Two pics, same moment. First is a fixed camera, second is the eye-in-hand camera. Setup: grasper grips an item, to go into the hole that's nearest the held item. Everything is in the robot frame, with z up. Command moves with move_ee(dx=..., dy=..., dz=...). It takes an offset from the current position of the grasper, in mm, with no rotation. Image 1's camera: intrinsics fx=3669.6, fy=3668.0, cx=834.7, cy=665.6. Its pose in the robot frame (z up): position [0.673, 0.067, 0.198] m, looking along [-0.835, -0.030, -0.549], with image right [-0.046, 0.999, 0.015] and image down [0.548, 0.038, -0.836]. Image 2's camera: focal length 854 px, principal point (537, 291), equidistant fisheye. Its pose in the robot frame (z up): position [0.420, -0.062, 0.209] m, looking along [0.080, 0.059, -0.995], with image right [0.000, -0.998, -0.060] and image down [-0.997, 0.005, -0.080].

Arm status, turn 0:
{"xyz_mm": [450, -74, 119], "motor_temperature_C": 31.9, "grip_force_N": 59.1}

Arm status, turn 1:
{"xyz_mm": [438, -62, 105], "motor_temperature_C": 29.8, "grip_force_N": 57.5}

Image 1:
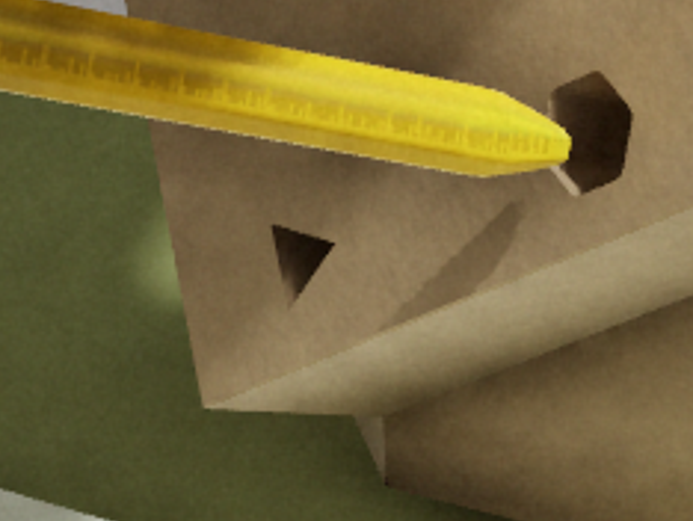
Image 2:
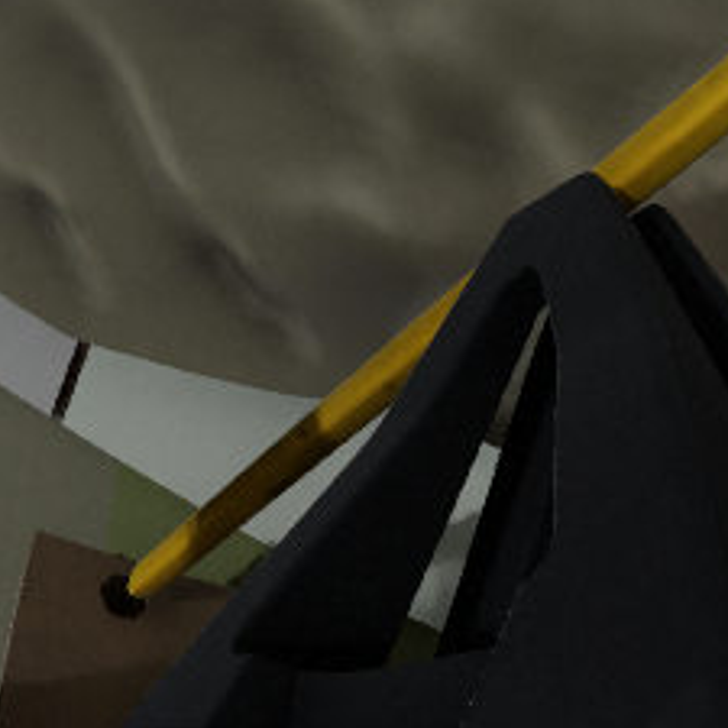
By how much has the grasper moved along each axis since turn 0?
[-12, 12, -14]

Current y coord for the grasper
-62 mm

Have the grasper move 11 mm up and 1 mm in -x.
move_ee(dx=-1, dy=0, dz=11)
